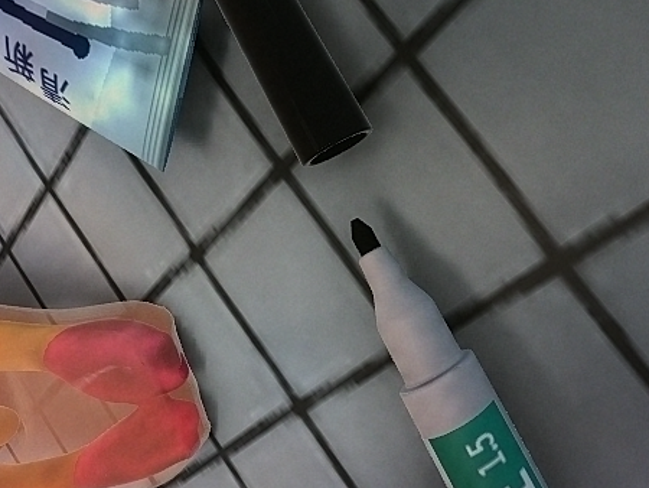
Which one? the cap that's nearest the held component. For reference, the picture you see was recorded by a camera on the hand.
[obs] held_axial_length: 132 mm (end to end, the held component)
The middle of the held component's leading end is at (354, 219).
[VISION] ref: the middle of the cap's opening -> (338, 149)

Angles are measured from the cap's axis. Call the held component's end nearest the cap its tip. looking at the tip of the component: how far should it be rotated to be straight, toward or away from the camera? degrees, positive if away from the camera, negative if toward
-8.2°

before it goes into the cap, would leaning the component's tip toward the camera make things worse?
no

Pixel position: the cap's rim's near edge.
(336, 144)

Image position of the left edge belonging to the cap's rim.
(310, 164)

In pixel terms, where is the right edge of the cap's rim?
(366, 133)

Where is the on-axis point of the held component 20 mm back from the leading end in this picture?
(404, 313)

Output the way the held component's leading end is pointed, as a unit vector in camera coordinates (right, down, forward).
[-0.49, -0.86, 0.17]

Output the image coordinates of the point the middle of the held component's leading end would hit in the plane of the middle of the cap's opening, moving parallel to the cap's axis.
(321, 160)
